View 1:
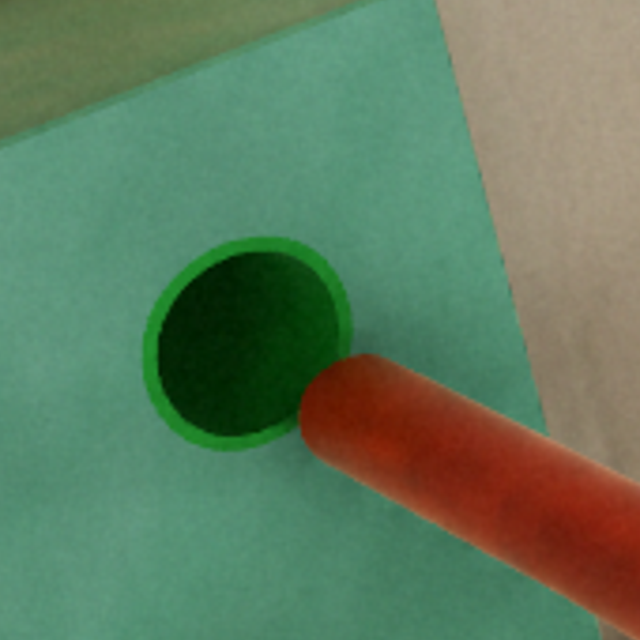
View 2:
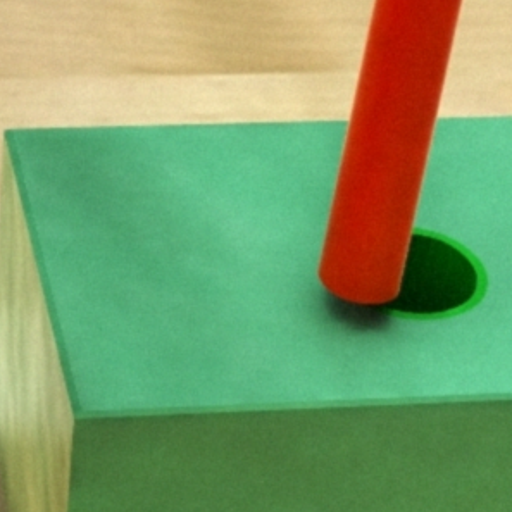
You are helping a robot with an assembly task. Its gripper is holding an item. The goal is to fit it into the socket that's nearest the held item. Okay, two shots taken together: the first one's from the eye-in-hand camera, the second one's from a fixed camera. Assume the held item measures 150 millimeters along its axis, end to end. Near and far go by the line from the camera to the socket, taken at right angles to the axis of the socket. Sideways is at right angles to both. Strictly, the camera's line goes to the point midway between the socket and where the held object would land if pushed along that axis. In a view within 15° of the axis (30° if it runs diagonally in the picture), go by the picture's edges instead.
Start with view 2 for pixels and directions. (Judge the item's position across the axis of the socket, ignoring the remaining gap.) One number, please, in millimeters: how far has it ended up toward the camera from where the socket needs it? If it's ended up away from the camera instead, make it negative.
+8 mm
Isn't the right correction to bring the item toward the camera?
No
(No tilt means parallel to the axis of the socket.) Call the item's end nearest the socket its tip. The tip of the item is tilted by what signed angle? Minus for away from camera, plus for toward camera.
+4°
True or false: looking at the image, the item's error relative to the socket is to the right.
False
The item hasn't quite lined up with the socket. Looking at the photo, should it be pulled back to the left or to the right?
It should be pulled back to the right.
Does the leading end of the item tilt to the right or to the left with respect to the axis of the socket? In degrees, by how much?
left, 4°
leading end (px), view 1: (357, 410)
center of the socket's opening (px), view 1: (249, 344)
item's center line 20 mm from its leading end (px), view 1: (456, 463)
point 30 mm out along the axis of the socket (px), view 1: (424, 446)
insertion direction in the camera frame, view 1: [-0.55, -0.28, 0.79]
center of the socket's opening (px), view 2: (411, 272)
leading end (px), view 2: (358, 280)
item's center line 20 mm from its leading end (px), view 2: (392, 122)
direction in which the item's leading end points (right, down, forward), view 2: [-0.19, 0.83, 0.52]
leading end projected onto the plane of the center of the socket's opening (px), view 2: (355, 305)
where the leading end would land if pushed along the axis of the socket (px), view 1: (338, 399)
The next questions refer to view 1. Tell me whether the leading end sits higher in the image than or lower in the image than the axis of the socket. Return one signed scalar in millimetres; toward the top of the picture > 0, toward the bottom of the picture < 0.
0
